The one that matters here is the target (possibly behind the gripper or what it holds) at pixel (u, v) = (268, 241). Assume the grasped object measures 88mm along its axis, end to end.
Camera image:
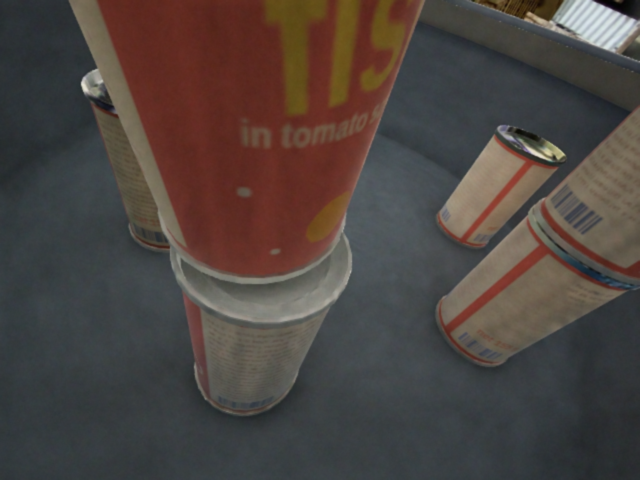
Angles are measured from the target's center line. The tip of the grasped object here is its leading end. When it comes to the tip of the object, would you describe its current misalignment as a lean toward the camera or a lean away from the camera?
Away
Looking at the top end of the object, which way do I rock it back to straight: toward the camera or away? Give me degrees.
Away from the camera, 8°
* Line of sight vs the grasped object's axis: 42 degrees
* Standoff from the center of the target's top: 7 mm
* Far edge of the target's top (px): [274, 187]
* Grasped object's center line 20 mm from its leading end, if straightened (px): [265, 141]
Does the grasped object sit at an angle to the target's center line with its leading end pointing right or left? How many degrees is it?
4 degrees right
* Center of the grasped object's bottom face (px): [258, 204]
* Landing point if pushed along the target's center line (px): [256, 221]
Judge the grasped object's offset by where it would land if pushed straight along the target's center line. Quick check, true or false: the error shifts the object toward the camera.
False
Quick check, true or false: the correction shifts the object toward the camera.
True
